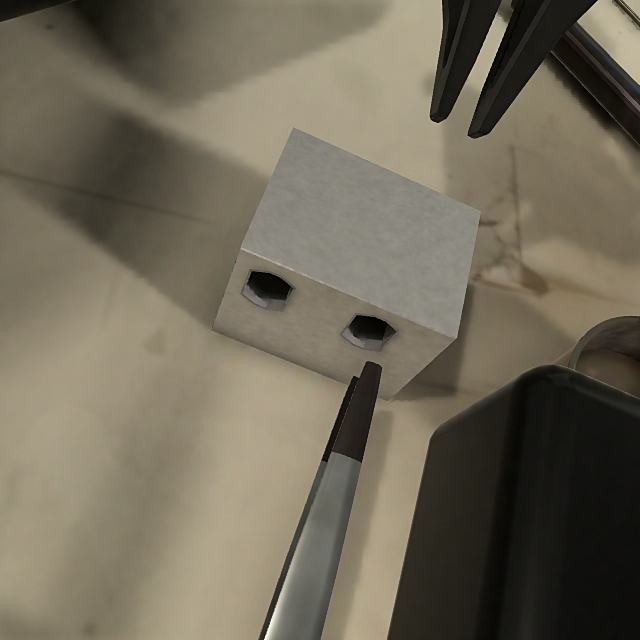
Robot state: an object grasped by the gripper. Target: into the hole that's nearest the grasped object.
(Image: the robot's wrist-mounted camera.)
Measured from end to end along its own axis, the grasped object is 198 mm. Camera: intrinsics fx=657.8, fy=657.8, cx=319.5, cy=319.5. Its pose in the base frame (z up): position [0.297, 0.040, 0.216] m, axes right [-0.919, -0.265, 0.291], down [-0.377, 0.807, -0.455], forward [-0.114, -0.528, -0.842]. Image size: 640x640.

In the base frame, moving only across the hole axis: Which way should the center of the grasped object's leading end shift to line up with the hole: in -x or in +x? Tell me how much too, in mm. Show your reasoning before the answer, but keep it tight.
Move right ≈ -2.7 mm, along [-0.97, 0.00, 0.23]
Move away from the camera ≈ -0.2 mm, along [-0.23, 0.00, -0.97]
x: -2.7 × -0.97 + -0.2 × -0.23 = 2.7 mm
Final answer: +x, 2.7 mm
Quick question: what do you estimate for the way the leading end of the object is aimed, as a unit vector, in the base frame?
[0.00, -1.00, 0.06]
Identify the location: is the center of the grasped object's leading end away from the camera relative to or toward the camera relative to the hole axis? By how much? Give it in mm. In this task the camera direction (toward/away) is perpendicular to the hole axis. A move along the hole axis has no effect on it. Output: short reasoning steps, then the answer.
Leading end at [366, 372], hole at [368, 333]
Gap along the axis ≈ 13.9 mm
Pushed straight in, it lands at [376, 335]
Its miss has a component of 0.3 px away from the camera
Scale that way ≈ 1.64 px/mm
Offset = 0.3 / 1.64 = 0.2 mm
Final answer: Away, 0.2 mm
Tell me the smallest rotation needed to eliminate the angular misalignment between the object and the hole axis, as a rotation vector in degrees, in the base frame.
[4, 0, 0]
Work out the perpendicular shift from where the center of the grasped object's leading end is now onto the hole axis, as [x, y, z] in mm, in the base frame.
[2.7, 0.0, -0.4]
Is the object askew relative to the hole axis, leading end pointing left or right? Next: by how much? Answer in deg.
Right, 1°
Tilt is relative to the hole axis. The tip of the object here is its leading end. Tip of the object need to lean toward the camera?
No
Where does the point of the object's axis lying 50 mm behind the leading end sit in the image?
[321, 530]
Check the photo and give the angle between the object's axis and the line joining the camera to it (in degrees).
65°
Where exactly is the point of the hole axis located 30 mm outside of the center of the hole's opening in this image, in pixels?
[346, 415]
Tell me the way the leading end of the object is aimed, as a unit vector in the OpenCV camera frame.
[0.29, -0.83, 0.48]
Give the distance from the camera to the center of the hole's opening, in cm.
21.3 cm
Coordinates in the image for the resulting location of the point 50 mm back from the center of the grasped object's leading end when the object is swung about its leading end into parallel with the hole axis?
[325, 528]
